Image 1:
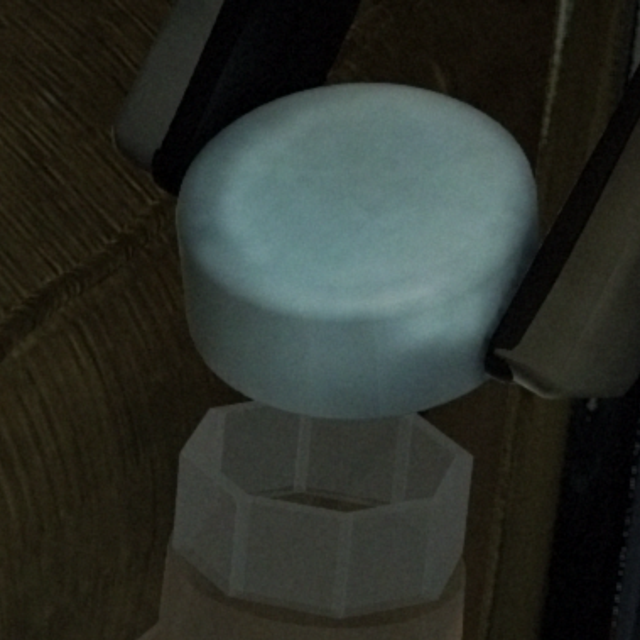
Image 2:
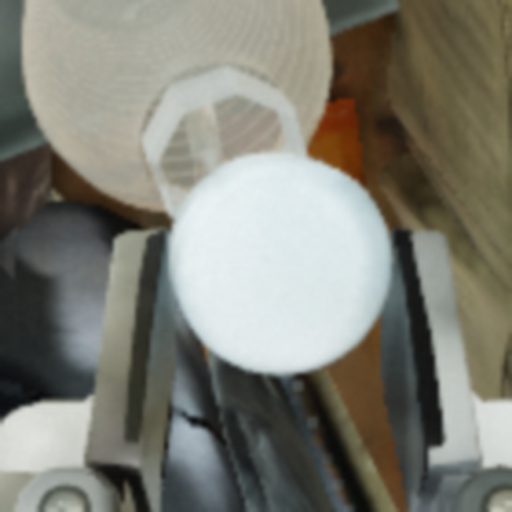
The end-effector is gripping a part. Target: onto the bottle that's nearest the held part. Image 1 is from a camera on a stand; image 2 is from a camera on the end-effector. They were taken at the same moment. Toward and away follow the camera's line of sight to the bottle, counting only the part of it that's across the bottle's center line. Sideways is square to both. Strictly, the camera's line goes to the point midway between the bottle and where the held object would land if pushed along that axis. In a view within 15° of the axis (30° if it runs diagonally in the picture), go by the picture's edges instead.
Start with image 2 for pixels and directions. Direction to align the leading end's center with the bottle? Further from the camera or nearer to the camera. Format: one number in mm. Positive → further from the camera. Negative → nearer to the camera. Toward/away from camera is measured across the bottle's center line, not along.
-11.8
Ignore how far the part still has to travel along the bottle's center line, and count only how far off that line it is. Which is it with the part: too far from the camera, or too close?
Too far from the camera, 11.8 mm.
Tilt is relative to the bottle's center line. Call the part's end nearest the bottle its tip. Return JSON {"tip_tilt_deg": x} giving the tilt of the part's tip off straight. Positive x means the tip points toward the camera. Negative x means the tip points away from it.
{"tip_tilt_deg": -18}
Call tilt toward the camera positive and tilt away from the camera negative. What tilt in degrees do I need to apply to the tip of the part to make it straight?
+18°
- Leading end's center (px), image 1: (363, 304)
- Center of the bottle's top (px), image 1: (327, 452)
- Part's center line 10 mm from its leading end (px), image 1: (356, 213)
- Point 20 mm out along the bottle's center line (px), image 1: (351, 231)
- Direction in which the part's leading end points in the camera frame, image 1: [0.11, 0.71, 0.70]
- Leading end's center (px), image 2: (269, 253)
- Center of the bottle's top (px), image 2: (231, 163)
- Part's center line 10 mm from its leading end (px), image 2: (285, 267)
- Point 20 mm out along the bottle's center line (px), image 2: (260, 226)
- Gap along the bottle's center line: 8.6 mm
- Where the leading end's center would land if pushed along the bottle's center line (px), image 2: (256, 226)
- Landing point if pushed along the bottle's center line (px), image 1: (353, 397)
